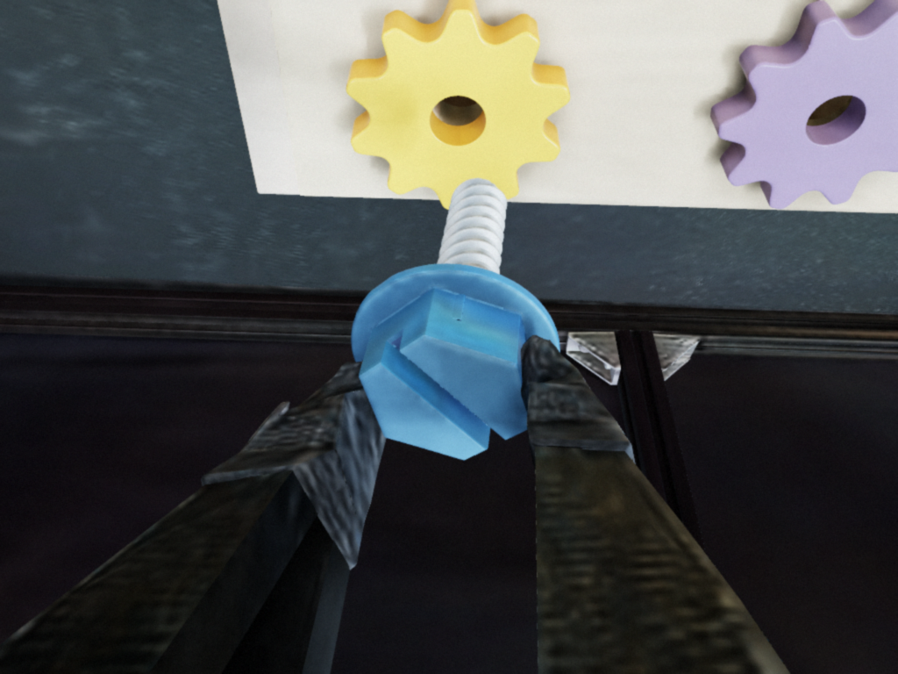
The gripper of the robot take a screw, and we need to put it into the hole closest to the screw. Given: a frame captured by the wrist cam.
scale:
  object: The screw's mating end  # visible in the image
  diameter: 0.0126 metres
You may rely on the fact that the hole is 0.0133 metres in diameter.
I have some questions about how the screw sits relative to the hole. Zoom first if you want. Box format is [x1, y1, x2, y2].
[310, 30, 650, 370]
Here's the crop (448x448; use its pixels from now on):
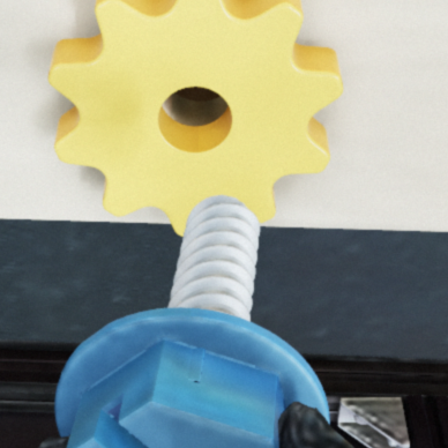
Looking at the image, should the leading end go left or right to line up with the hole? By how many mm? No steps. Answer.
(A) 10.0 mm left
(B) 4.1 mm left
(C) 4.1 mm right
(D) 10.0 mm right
B
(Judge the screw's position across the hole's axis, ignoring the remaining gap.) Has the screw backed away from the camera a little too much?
Yes
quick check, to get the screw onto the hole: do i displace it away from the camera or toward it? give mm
toward the camera, 1.2 mm
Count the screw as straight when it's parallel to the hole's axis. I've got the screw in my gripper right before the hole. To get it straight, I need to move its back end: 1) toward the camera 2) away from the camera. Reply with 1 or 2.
2
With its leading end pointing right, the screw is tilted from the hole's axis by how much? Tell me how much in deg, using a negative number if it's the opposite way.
6
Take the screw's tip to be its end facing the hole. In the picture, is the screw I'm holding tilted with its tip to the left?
No
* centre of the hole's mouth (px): [195, 121]
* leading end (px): [219, 224]
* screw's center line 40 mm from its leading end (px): [193, 384]
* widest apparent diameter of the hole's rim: 74 px
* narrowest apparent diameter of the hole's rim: 65 px
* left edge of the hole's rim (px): [158, 121]
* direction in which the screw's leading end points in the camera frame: [0.12, -0.66, 0.74]
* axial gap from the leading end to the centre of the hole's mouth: 28.9 mm
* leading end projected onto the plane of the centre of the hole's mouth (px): [217, 126]
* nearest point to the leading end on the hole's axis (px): [194, 219]
